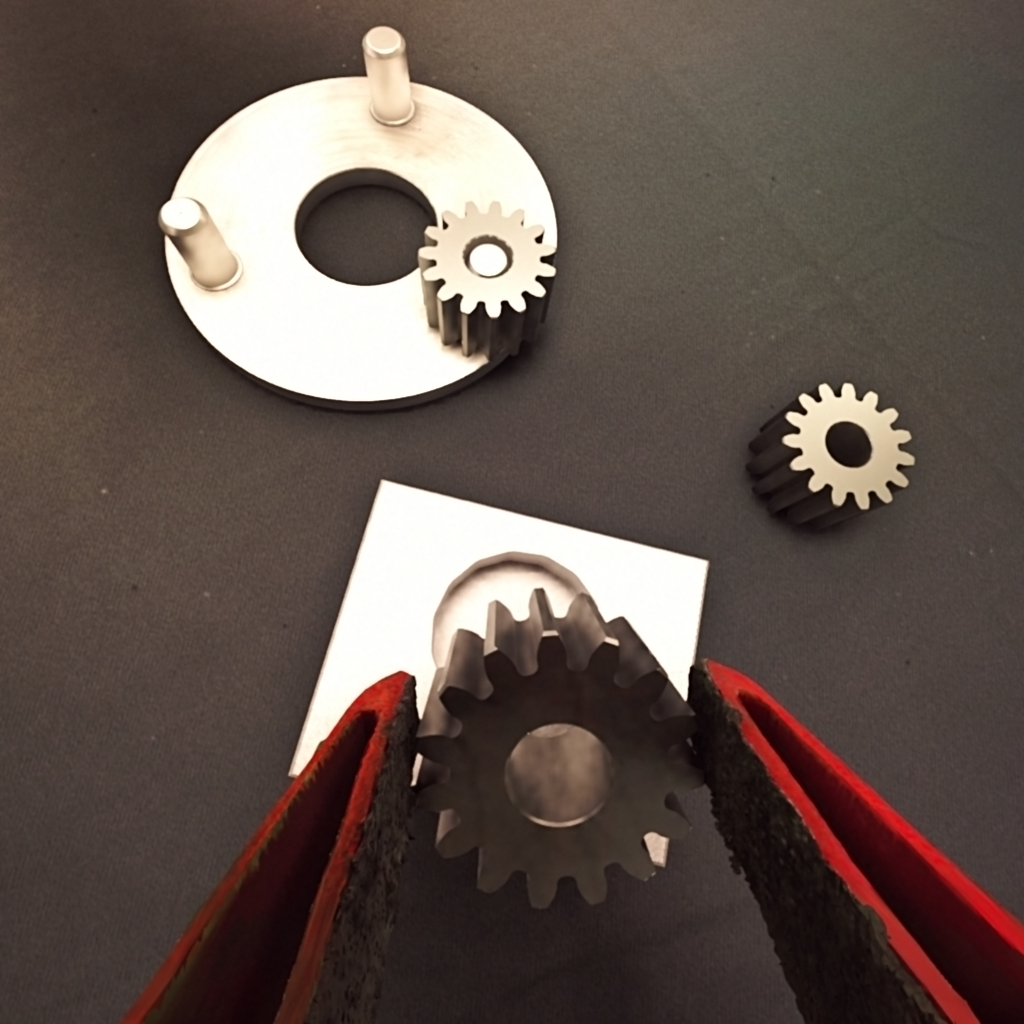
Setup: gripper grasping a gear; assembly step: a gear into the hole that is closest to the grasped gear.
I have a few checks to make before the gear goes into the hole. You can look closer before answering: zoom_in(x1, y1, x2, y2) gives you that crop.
zoom_in(330, 530, 790, 990)
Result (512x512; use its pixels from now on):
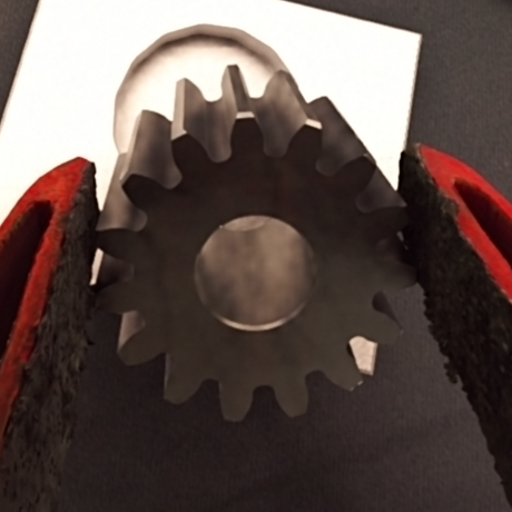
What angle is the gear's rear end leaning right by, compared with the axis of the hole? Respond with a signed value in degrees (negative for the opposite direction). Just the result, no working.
-3
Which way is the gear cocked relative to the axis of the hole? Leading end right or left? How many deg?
Right, 3°
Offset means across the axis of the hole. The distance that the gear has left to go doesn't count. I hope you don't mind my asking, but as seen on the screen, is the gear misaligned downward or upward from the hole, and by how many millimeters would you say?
Downward, 13.0 mm
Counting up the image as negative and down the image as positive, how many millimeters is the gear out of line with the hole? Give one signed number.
+13.0 mm
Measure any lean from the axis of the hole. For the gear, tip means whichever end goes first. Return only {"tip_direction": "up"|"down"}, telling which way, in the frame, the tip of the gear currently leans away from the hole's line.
{"tip_direction": "up"}
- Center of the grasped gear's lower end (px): x=240, y=186
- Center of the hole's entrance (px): x=209, y=118
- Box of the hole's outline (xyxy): [113, 23, 306, 221]
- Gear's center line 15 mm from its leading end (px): x=248, y=232
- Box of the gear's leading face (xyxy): [115, 65, 364, 304]
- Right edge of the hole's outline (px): x=306, y=119
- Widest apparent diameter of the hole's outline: 198 px
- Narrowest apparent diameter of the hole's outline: 192 px
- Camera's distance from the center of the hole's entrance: 15.1 cm
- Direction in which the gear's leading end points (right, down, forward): [-0.02, -0.12, 0.99]
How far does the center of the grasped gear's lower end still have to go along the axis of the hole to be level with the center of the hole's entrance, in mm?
Hard to tell when looking along the axis: probably 35 to 51 mm. A side view would help.
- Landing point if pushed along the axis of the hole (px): x=217, y=177
